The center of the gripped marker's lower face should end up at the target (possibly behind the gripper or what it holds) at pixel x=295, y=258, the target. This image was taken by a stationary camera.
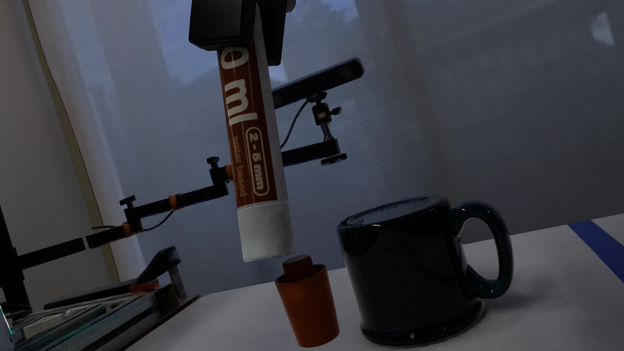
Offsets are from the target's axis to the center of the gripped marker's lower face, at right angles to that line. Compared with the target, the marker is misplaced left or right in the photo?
Left
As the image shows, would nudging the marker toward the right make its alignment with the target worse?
No
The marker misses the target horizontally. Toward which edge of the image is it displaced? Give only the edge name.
left
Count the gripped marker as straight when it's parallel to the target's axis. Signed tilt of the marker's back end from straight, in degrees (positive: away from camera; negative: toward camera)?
+12°
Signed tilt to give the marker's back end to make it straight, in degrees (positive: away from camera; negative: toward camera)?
-12°
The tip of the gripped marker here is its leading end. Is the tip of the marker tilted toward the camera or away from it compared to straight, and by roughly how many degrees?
Toward the camera, 12°
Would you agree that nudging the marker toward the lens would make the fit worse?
Yes
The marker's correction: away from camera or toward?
Away from the camera.
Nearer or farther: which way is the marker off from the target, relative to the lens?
Nearer
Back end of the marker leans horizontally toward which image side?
Right
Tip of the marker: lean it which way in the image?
Right
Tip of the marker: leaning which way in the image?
Left
